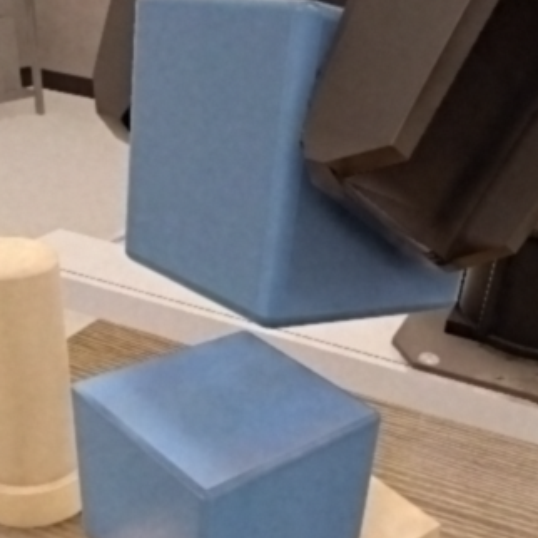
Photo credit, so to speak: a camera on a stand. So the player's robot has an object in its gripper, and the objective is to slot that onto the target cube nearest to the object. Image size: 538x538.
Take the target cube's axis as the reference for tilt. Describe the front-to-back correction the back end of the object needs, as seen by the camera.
Leaning toward the camera
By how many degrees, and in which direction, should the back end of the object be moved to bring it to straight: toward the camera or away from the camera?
9.3°, toward the camera
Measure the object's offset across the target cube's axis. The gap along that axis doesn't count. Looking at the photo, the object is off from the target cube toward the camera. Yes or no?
No
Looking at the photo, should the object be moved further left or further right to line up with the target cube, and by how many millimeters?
Further left, 7 mm
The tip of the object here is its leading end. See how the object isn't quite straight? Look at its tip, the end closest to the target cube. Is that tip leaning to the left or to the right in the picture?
Left
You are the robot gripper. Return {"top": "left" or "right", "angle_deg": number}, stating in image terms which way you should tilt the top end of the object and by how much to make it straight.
{"top": "left", "angle_deg": 3.1}
